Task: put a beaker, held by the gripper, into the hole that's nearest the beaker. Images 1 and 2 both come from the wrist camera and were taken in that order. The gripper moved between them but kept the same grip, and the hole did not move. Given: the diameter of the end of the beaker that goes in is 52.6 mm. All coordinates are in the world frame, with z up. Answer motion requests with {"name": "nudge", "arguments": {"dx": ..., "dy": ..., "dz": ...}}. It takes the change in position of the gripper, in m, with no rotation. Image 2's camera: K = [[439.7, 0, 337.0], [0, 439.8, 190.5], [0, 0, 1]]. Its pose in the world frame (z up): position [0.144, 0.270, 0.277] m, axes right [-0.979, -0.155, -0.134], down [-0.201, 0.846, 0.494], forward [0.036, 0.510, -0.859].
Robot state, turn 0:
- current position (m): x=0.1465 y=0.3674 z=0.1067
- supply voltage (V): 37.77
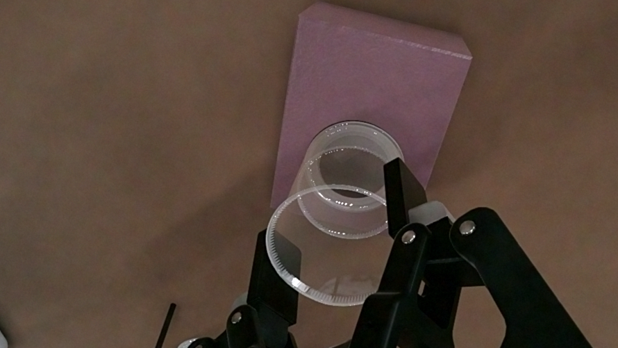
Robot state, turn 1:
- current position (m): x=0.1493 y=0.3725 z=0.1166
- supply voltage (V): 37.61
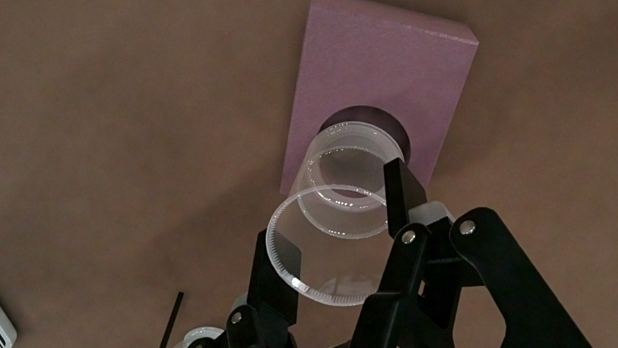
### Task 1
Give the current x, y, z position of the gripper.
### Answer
x=0.1493 y=0.3725 z=0.1166
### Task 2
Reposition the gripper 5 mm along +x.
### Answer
{"name": "nudge", "arguments": {"dx": 0.0050, "dy": 0.0000, "dz": 0.0000}}
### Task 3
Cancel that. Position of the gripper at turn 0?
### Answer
x=0.1465 y=0.3674 z=0.1067
